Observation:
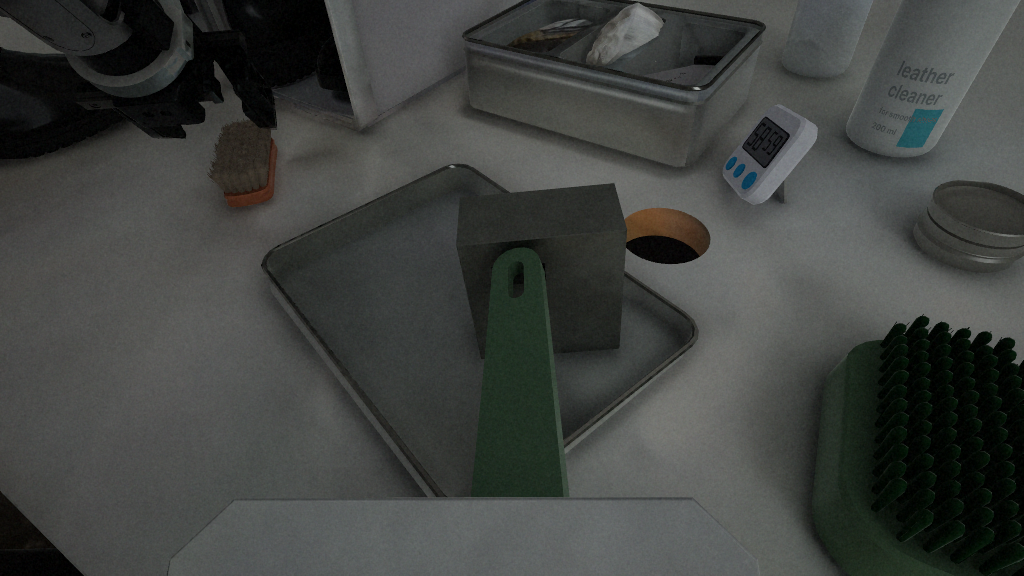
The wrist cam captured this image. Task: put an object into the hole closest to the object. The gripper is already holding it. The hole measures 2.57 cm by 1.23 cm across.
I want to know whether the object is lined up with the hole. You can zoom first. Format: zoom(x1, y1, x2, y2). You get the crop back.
zoom(420, 150, 650, 380)
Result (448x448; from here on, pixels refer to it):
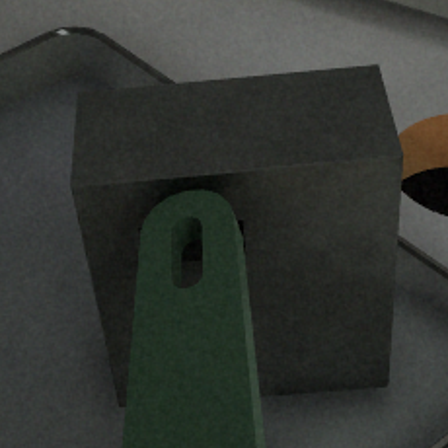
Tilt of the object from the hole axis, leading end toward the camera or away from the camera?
toward
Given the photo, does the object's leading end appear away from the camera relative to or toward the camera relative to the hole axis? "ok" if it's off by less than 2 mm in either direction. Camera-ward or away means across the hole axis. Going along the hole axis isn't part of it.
toward
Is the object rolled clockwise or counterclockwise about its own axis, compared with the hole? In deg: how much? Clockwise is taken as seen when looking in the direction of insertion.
11° counterclockwise
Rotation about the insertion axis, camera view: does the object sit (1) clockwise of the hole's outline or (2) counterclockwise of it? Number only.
2
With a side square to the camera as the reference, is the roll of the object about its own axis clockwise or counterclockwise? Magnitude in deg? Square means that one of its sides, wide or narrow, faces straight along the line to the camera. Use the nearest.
16° counterclockwise
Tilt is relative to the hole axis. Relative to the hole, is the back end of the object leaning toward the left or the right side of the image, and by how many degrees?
Toward the left side, 2 degrees
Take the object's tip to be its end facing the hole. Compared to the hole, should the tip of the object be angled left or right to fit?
Left.
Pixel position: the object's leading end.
[191, 202]
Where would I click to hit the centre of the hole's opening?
[190, 243]
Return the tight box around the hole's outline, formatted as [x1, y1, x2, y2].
[133, 219, 246, 266]
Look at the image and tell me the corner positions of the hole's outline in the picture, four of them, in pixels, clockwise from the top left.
[133, 228], [243, 219], [246, 257], [139, 266]
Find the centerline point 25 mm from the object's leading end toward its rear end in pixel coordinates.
[191, 288]
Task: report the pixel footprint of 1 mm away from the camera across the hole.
3.1
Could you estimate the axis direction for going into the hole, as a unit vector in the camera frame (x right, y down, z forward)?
[-0.02, -0.70, 0.71]
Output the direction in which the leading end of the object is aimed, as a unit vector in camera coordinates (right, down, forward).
[0.00, -0.76, 0.65]
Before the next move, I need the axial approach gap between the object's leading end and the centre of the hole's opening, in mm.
2.3
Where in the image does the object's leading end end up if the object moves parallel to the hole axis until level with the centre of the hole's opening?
[191, 195]
